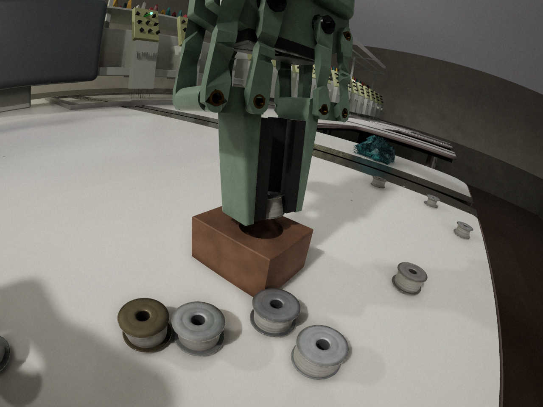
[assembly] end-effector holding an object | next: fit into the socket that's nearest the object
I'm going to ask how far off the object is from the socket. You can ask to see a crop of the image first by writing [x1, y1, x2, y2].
[210, 160, 310, 260]
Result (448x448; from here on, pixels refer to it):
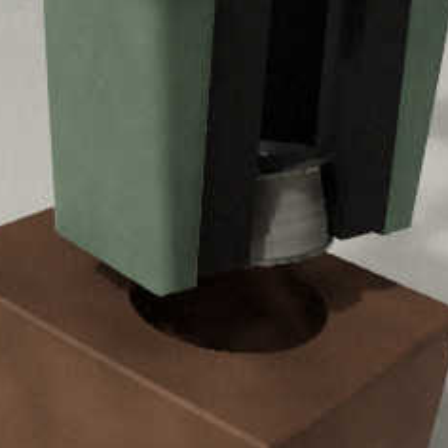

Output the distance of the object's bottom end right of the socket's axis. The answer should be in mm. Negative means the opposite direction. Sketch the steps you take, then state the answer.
Leading end at (243, 249), socket at (228, 300)
Gap along the axis ≈ 6.3 mm
Pushed straight in, it lands at (236, 294)
Its miss has a component of 6.9 px right
Scale that way ≈ 8.12 px/mm
Offset = 6.9 / 8.12 = 0.8 mm
=> 0.8

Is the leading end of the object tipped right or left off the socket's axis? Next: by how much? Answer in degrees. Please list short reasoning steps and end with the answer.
Leading end at (243, 249)
10 mm back along its center line: (239, 168)
If it were straight, that would be at (255, 173)
The difference has a component of 16.1 px left
At about 8.4 px/mm, that's 16.1 / 8.4 = 1.9 mm
Its back end leans asin(1.9 / 10) = 11° that way, so its leading end points right
=> right, 11°

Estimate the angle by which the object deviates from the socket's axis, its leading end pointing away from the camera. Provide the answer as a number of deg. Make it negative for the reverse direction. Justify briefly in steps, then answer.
If it were straight, the object would be seen about 64° from end-on
It's seen about 75° from end-on
Its back end leans 75 - 64 = 11° farther from the camera, so its leading end points closer to the camera
=> -11

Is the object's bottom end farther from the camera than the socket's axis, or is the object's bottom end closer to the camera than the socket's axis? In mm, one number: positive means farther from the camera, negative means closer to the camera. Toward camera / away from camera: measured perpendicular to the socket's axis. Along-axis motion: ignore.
1.8

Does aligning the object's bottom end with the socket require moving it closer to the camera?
yes
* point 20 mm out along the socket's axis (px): (251, 149)
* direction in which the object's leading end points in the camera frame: [0.04, 0.98, 0.21]
